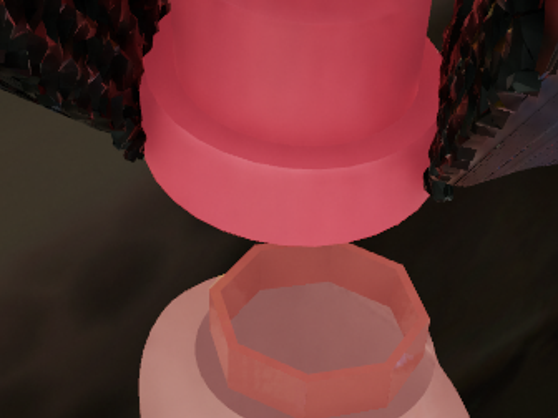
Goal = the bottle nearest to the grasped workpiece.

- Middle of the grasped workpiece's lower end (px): (296, 138)
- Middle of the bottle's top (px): (320, 304)
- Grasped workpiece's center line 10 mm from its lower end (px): (299, 71)
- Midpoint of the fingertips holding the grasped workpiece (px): (299, 116)
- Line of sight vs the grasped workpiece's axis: 49°
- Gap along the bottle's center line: 26 mm
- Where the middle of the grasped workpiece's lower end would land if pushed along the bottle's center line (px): (287, 299)

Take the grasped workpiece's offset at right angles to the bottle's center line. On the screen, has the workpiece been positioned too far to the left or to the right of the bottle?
It has been positioned too far to the left.

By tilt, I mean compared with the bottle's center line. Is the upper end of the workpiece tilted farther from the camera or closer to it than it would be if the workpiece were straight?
closer
